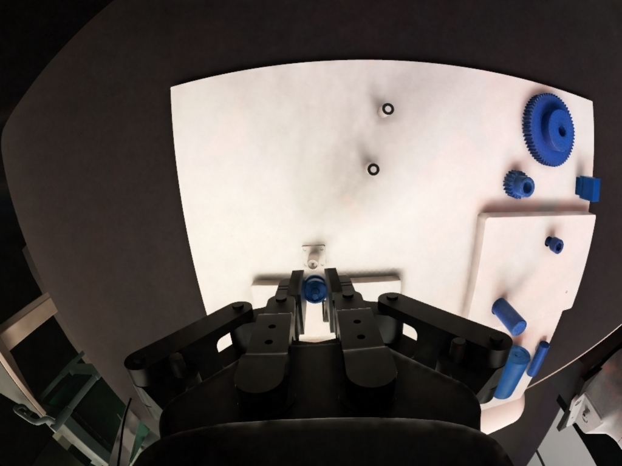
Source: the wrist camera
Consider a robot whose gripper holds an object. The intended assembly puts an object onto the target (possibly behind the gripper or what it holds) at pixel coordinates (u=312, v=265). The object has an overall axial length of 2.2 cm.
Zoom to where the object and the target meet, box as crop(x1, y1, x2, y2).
crop(280, 230, 380, 330)
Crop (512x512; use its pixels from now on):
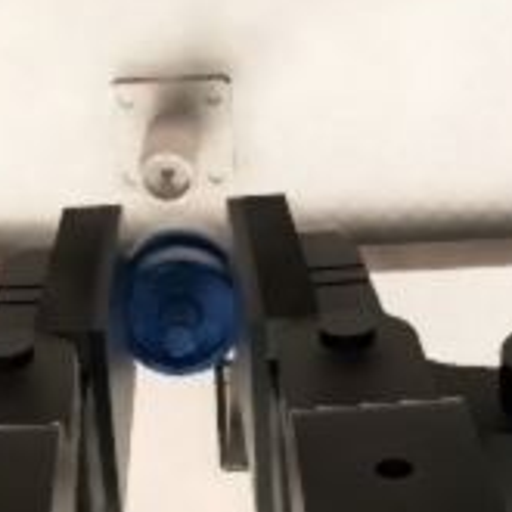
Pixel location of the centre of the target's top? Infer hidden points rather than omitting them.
x=167, y=180
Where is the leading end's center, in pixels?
x=180, y=281
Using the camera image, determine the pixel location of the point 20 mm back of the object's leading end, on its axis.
x=181, y=332
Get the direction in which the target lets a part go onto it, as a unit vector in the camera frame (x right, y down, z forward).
[0.06, -0.31, 0.95]
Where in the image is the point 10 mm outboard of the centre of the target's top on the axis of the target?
x=162, y=212
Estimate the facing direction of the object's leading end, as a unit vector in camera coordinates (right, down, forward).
[0.01, -0.08, 1.00]
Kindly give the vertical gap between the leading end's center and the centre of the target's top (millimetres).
24.5 mm
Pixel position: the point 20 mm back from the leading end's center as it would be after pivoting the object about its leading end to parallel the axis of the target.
x=172, y=371
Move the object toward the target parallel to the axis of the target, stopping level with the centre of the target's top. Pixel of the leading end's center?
x=188, y=194
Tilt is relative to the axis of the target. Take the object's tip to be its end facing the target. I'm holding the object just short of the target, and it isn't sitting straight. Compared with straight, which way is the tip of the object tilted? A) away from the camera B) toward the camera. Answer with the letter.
A
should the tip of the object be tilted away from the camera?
no
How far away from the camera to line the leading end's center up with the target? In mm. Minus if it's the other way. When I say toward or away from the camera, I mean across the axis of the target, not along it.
-1.9
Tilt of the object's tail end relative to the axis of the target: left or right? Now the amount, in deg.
right, 1°
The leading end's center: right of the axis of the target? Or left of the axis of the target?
right
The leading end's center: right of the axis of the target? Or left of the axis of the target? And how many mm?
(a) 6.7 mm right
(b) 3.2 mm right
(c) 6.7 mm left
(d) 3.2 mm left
b
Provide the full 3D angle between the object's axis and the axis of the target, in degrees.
14°
